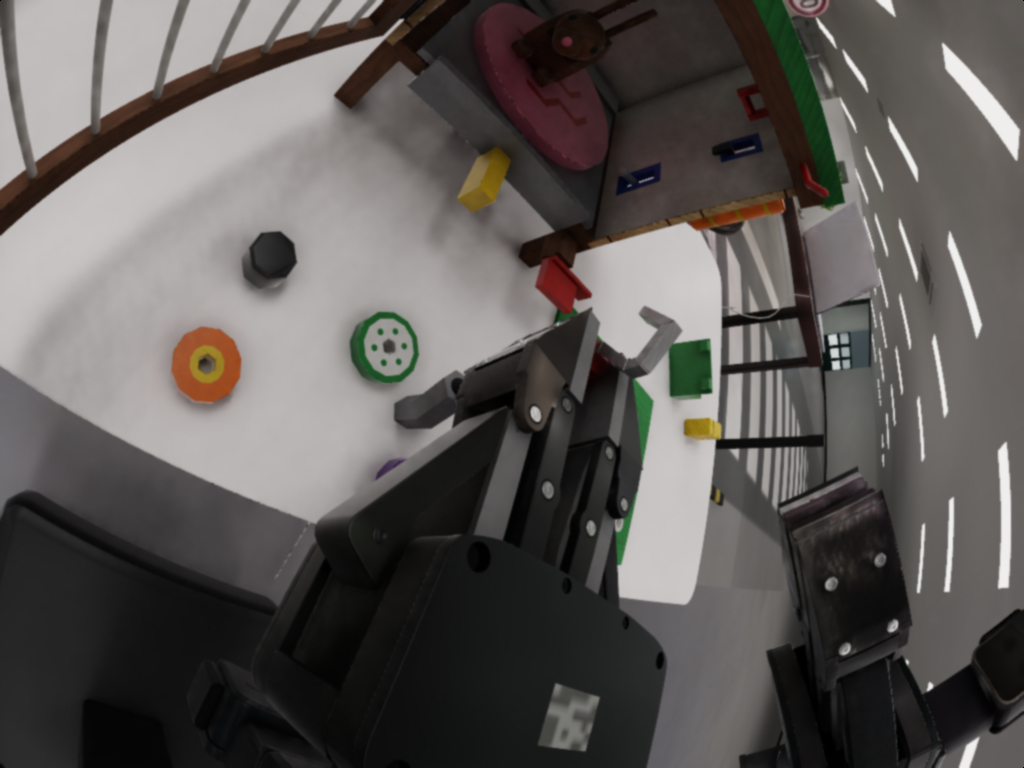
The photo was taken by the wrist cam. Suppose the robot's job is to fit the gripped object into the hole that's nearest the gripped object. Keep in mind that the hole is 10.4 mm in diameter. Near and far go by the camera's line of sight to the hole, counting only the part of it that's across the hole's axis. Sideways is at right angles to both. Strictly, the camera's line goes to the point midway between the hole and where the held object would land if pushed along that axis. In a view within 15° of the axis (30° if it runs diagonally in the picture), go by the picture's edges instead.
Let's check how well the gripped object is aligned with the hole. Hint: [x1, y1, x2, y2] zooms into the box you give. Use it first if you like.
[390, 370, 490, 470]
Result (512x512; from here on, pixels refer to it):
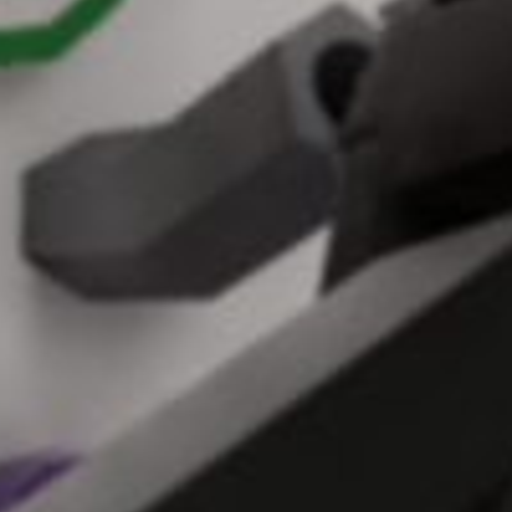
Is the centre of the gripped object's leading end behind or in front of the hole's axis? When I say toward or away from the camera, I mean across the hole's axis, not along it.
in front
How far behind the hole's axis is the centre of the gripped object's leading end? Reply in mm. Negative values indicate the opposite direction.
-9.1
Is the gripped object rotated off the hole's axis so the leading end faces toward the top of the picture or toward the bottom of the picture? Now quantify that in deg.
Unclear from this view: somewhere between 20° up and 10° down. A closer look or another angle would help.
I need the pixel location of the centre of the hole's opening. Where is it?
[360, 92]
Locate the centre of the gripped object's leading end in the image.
[343, 166]
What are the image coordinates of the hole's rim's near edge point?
[326, 115]
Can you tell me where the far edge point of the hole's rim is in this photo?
[393, 70]
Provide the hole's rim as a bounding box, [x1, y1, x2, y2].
[312, 40, 407, 145]
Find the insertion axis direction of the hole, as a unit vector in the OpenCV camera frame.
[-0.66, 0.42, 0.62]
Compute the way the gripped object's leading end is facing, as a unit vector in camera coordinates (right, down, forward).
[-0.71, 0.25, 0.66]
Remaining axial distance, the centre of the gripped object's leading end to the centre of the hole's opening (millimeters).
2.1 mm
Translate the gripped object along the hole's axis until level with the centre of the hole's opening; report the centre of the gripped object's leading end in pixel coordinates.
[329, 176]
